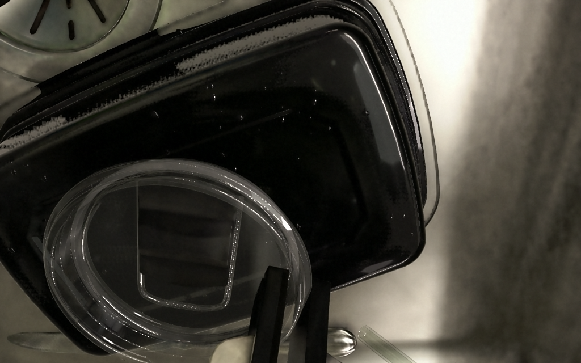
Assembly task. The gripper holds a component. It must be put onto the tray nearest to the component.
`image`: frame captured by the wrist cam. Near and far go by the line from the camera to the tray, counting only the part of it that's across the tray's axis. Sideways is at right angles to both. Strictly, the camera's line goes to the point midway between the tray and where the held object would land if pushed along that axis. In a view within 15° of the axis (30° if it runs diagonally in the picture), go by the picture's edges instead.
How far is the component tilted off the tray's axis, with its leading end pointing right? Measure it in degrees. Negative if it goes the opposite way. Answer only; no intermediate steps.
1
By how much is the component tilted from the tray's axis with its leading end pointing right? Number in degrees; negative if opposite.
1
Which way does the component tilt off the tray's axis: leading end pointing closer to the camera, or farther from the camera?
Closer
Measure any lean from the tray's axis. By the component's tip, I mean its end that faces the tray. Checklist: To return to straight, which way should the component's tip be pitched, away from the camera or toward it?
The tip should be pitched 3° away from the camera.
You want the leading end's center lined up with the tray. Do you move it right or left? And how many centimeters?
0.13 cm left
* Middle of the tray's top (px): [197, 228]
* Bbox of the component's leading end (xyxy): [81, 157, 296, 331]
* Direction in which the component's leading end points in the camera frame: [0.03, -0.46, 0.89]
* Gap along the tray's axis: 1.89 cm
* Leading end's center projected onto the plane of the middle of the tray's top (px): [200, 228]
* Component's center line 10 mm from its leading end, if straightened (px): [183, 272]
